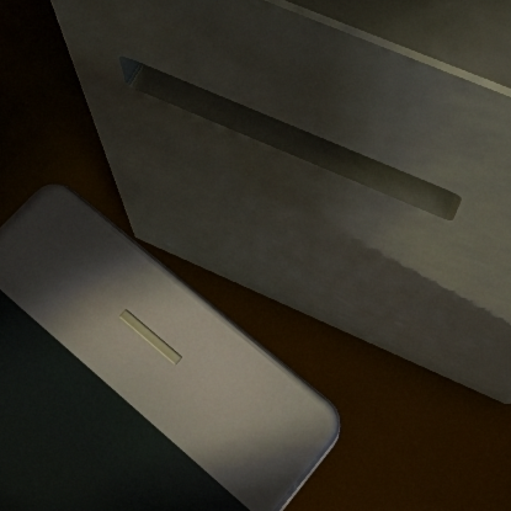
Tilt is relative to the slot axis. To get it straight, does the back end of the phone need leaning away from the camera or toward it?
Toward the camera

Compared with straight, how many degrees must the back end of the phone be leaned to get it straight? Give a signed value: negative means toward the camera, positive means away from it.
-8.5°

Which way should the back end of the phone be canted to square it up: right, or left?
It should be canted right.

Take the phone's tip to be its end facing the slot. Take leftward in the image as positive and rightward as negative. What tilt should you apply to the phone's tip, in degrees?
13.7°

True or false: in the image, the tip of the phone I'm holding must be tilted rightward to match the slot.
False
